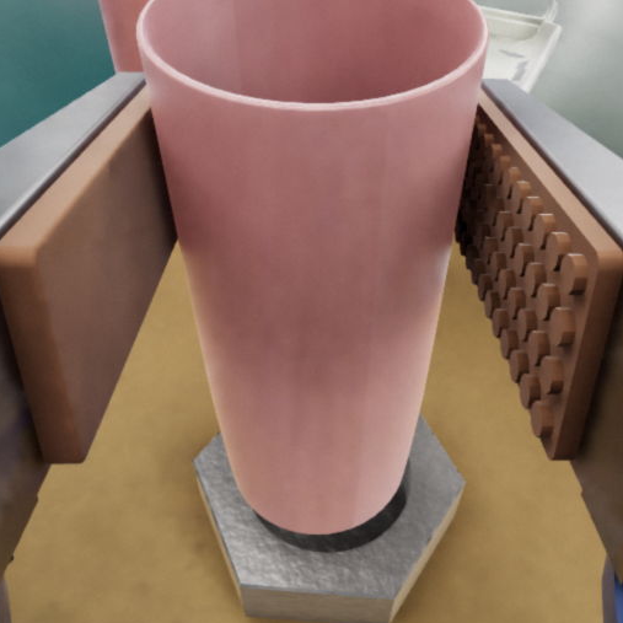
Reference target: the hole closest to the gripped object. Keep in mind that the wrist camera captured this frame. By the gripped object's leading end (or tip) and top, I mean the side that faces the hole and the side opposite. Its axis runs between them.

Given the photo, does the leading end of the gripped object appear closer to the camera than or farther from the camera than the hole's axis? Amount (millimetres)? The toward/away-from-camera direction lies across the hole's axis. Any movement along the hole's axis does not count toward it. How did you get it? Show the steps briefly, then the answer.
Leading end at (319, 454), hole at (328, 470)
Gap along the axis ≈ 13.6 mm
Pushed straight in, it lands at (318, 485)
Its miss has a component of 14.7 px closer to the camera
Scale that way ≈ 4.05 px/mm
Offset = 14.7 / 4.05 = 3.6 mm
Answer: closer, 3.6 mm

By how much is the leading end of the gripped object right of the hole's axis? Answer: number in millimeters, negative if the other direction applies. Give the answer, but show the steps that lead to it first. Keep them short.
Leading end at (319, 454), hole at (328, 470)
Gap along the axis ≈ 13.6 mm
Pushed straight in, it lands at (318, 485)
Its miss has a component of 9.2 px left
Scale that way ≈ 4.44 px/mm
Offset = 9.2 / 4.44 = 2.1 mm
Answer: -2.1

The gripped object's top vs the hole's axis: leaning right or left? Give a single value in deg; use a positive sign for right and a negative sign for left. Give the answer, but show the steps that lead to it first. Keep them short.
Leading end at (319, 454)
50 mm back along its center line: (317, 284)
If it were straight, that would be at (320, 289)
The difference has a component of 2.9 px left
At about 6.47 px/mm, that's 2.9 / 6.47 = 0.4 mm
Its top leans asin(0.4 / 50) = 0° that way
Answer: 0

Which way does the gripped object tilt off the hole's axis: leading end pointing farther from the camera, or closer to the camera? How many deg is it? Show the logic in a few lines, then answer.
Leading end at (319, 454)
50 mm back along its center line: (317, 284)
If it were straight, that would be at (320, 289)
The difference has a component of 4.5 px farther from the camera
At about 4.69 px/mm, that's 4.5 / 4.69 = 1.0 mm
Its top leans asin(1.0 / 50) = 1° that way, so its leading end points closer to the camera
Answer: closer, 1°

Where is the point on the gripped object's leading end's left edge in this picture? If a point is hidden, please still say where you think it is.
(232, 453)

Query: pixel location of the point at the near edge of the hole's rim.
(327, 552)

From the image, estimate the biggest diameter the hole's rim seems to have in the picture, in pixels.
167 px

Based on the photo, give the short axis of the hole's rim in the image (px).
151 px

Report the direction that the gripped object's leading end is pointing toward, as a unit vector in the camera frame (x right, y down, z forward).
[-0.03, 0.68, 0.73]

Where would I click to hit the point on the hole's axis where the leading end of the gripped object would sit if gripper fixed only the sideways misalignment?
(329, 439)
